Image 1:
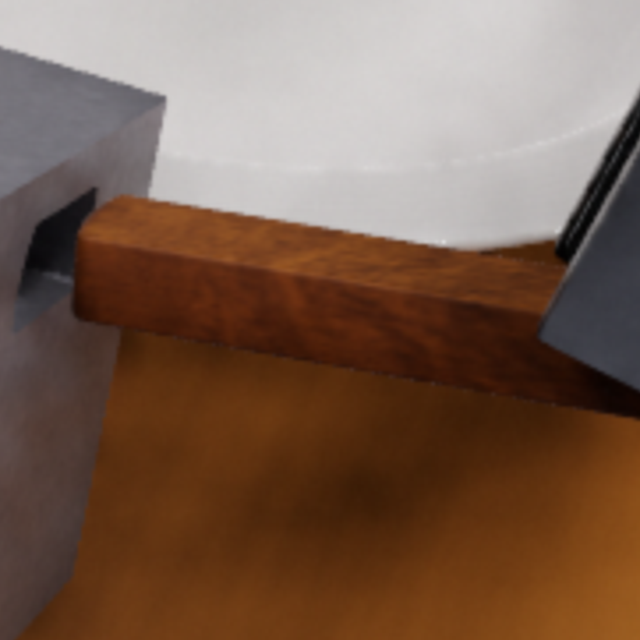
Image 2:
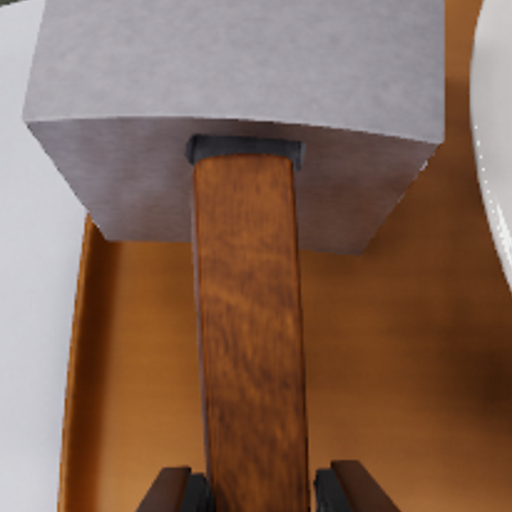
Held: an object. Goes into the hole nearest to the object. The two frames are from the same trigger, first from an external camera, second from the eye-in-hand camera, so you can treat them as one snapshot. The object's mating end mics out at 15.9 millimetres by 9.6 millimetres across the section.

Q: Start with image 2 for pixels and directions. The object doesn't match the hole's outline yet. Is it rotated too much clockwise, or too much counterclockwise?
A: It's rotated too much counterclockwise.

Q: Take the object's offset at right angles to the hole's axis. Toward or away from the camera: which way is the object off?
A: Toward the camera

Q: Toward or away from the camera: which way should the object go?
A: Away from the camera

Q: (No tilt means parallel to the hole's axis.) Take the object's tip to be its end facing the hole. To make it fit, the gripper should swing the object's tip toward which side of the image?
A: Right

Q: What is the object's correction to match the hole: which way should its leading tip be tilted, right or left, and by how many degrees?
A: Right, 7 degrees

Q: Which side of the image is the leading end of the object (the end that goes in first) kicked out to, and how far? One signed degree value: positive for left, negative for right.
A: 7°

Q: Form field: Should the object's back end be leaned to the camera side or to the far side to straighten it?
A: The back end should be leaned 7° to the far side.

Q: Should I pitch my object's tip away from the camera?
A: No.
